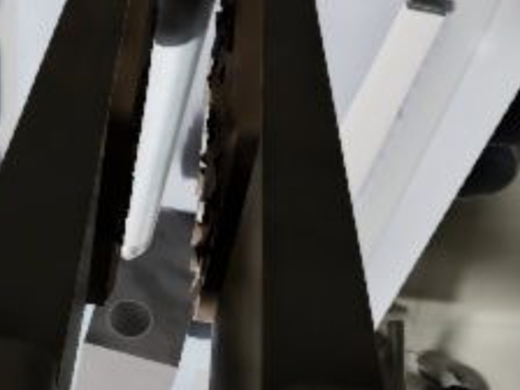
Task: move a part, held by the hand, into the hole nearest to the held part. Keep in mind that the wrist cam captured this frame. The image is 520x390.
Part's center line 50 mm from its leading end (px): [155, 133]

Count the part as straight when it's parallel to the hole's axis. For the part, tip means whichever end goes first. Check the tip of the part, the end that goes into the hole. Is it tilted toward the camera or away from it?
Away from it

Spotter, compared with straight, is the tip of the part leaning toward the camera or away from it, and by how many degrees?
Away from the camera, 11°
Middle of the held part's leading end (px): [128, 254]
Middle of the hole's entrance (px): [130, 318]
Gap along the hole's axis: 11 mm

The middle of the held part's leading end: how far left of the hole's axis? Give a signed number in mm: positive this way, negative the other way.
+4

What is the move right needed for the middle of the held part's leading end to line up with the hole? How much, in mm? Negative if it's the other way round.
+4
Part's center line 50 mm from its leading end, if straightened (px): [165, 89]
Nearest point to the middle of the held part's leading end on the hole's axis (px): [137, 290]
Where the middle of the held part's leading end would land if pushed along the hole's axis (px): [121, 283]

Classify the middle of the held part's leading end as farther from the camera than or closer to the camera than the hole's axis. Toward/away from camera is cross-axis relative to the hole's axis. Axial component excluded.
Farther
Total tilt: 11°
